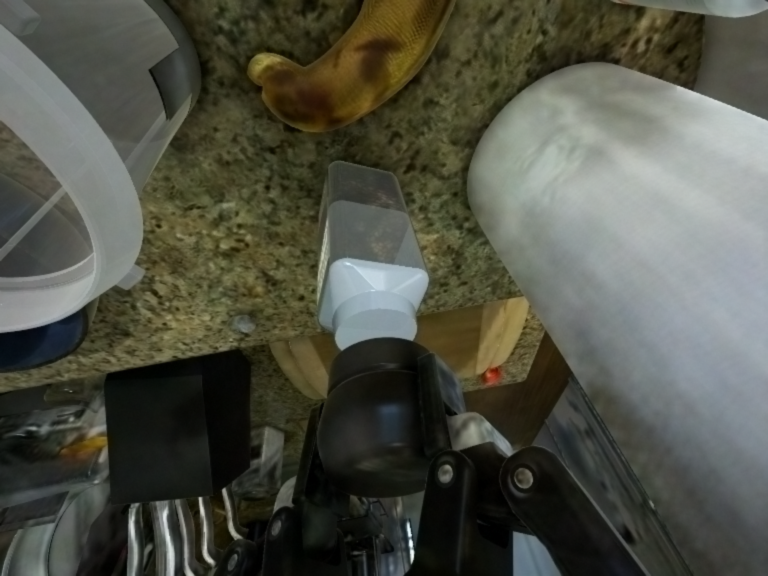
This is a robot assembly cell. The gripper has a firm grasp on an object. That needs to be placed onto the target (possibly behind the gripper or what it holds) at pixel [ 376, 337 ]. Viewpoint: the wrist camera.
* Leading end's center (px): [383, 371]
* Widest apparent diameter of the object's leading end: 107 px
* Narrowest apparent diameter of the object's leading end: 63 px
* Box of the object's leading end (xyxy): [329, 336, 436, 399]
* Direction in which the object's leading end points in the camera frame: [-0.07, -0.65, 0.75]
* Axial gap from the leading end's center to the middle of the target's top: 22 mm
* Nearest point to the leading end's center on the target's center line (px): [382, 376]
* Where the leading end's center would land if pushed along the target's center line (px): [377, 331]
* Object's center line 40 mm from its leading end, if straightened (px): [398, 470]
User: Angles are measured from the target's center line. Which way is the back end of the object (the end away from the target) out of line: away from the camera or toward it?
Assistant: Toward it
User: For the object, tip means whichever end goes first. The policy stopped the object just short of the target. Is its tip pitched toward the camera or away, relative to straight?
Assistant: Its tip is pitched away from the camera.
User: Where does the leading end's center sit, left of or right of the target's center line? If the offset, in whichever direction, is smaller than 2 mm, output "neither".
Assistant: neither
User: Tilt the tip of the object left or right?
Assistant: Left
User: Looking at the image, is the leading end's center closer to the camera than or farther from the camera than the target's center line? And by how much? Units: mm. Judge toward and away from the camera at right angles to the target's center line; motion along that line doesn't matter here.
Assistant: Closer, 4 mm
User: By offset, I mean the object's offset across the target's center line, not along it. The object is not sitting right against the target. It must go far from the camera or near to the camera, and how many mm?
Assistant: Far from the camera, by 4 mm.
